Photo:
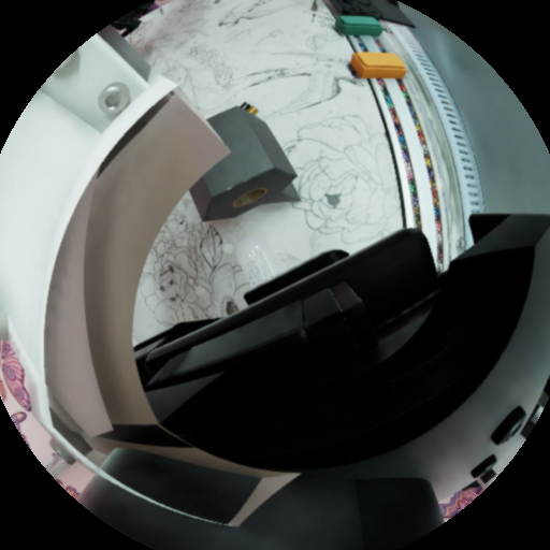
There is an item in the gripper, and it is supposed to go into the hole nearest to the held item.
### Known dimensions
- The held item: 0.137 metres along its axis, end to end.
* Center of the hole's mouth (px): [249, 197]
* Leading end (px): [246, 238]
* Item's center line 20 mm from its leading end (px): [263, 272]
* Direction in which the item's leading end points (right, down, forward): [-0.45, -0.89, -0.01]
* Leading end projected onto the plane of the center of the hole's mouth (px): [229, 203]
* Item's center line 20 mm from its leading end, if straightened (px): [262, 272]
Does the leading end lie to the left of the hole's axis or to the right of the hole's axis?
Left
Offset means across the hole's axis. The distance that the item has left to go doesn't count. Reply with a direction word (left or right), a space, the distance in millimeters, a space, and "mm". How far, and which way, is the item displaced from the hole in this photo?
left 11 mm
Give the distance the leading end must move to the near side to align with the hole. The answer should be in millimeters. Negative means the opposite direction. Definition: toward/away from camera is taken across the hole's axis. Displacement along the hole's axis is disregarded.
-6
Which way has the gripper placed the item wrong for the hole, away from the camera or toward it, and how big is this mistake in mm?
Toward the camera, 6 mm.
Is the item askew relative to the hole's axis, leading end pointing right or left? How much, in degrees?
Left, 1°
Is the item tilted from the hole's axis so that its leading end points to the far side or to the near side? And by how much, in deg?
Far side, 4°
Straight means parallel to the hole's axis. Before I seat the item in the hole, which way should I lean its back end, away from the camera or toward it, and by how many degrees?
Away from the camera, by 4 degrees.
